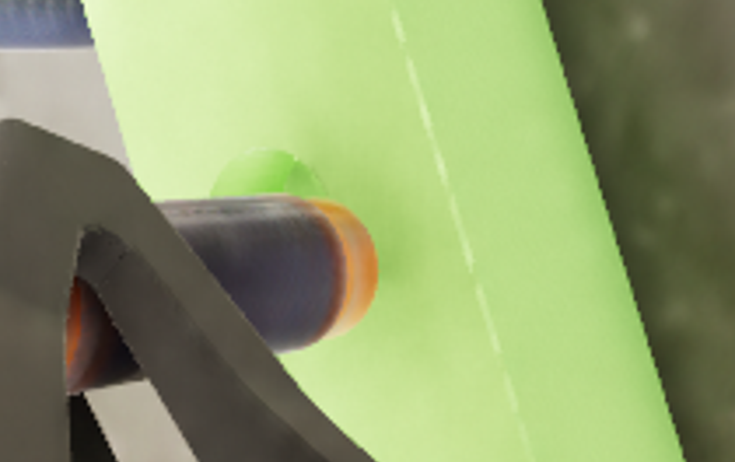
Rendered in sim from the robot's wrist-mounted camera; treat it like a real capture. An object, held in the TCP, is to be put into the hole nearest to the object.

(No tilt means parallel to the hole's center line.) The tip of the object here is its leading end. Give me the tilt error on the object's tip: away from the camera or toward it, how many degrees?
Away from the camera, 1.9°

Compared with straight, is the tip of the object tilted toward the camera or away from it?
The tip is tilted 1.9° away from the camera.

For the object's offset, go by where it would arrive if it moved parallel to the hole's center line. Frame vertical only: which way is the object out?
Toward the bottom

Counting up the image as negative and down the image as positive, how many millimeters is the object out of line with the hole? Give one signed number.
+6 mm

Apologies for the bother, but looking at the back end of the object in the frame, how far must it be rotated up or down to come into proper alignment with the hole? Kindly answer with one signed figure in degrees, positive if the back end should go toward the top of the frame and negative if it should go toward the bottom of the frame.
-3.2°

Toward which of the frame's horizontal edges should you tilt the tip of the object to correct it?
Toward the top edge

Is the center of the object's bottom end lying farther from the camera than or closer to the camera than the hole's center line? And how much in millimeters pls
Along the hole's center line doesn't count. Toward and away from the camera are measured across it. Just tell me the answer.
13 mm closer

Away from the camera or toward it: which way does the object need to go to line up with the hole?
away
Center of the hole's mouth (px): (267, 226)
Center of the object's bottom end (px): (320, 268)
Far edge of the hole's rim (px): (208, 238)
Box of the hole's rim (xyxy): [206, 147, 332, 303]
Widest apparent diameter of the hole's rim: 158 px
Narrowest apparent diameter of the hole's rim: 124 px
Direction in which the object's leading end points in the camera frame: [0.61, -0.09, 0.79]
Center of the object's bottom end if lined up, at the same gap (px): (227, 233)
